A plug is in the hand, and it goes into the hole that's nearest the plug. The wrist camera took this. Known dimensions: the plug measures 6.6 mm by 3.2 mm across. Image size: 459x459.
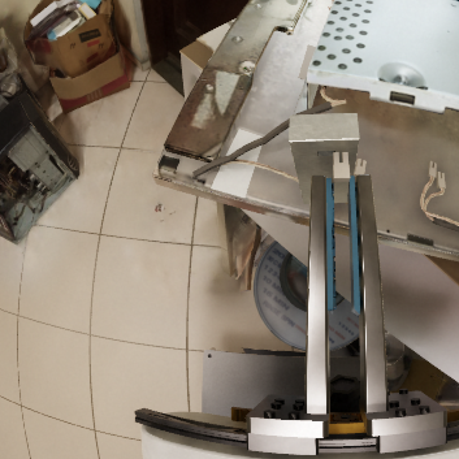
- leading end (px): (340, 154)
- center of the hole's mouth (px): (326, 153)
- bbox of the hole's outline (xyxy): [317, 150, 335, 156]

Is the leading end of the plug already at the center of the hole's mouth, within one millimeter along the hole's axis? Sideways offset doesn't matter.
yes
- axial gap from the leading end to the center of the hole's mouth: 0.7 mm
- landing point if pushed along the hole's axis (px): (340, 152)
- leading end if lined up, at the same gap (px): (326, 154)
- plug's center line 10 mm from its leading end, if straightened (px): (341, 175)

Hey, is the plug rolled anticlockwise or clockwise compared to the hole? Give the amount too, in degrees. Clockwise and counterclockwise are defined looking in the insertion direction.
Hard to tell from this view: somewhere between 14.0° clockwise and 25.0° anticlockwise. I'd look again from closer, or from another side.

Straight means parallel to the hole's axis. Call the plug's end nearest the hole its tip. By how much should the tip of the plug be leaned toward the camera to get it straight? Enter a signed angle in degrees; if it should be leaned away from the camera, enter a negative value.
7.5°

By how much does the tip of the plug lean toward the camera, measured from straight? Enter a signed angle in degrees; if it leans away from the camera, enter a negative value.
-7.5°

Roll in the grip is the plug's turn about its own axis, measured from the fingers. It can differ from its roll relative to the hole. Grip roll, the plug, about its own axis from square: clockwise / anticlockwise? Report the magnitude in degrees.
Can't tell exactly from this view: somewhere between 29.0° clockwise and 10.0° anticlockwise. A closer look or another angle would help.
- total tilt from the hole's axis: 7.5°
